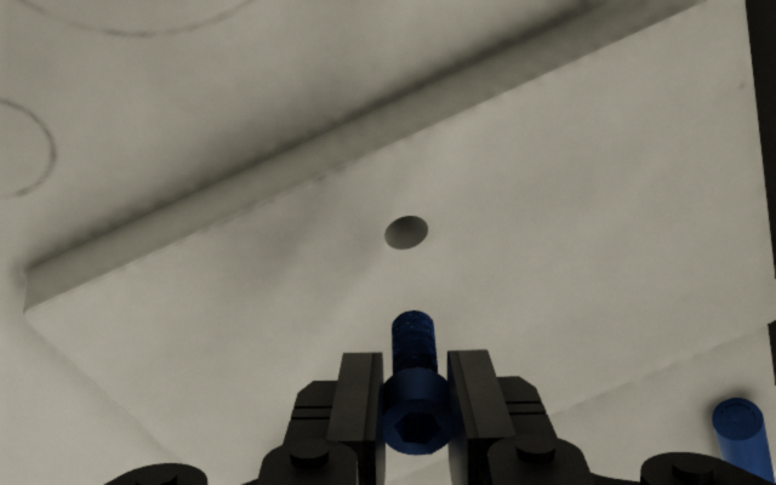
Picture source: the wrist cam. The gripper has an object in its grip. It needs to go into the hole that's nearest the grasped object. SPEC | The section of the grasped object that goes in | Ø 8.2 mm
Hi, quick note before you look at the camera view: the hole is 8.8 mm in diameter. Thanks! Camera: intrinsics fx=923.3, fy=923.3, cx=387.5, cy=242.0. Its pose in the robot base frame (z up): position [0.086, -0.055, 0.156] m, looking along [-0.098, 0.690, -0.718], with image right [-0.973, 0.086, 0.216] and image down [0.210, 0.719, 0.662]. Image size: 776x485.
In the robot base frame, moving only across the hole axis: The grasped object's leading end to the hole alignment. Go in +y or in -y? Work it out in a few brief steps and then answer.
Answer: Move right ≈ 4.7 mm, along [-0.99, -0.16, 0.00]
Move away from the camera ≈ -4.1 mm, along [-0.16, 0.99, 0.00]
y: 4.7 × -0.16 + -4.1 × 0.99 = -4.8 mm
=> -y
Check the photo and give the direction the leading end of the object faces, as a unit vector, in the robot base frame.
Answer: [-0.19, 0.22, -0.96]
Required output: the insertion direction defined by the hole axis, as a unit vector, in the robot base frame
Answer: [0.00, 0.00, -1.00]
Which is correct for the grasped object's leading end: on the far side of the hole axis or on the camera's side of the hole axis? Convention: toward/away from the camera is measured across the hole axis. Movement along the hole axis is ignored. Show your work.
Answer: Leading end at (412, 326), hole at (406, 233)
Gap along the axis ≈ 20.6 mm
Pushed straight in, it lands at (389, 254)
Its miss has a component of 14.3 px away from the camera
Scale that way ≈ 3.45 px/mm
Offset = 14.3 / 3.45 = 4.1 mm
=> far side
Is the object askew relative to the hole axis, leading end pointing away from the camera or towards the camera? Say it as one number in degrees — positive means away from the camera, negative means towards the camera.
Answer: +15
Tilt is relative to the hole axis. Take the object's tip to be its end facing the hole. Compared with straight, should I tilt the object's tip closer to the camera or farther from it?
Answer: Closer to the camera.
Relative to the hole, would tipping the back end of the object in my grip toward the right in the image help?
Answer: Yes
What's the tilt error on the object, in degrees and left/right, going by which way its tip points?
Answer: 9° right
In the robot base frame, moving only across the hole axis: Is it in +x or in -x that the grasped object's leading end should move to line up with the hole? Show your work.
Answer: Move right ≈ 4.7 mm, along [-0.99, -0.16, 0.00]
Move away from the camera ≈ -4.1 mm, along [-0.16, 0.99, 0.00]
x: 4.7 × -0.99 + -4.1 × -0.16 = -4.0 mm
=> -x
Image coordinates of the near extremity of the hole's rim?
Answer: (401, 217)
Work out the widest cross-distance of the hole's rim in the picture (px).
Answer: 43 px
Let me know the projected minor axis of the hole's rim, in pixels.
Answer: 31 px
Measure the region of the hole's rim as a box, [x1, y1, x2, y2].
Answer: [384, 216, 427, 249]
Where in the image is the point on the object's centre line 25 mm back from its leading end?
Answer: (416, 413)
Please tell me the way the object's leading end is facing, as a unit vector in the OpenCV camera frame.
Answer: [0.00, -0.51, 0.86]
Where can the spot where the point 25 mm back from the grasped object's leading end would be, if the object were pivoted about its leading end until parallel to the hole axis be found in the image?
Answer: (446, 431)
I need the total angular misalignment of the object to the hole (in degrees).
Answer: 17°
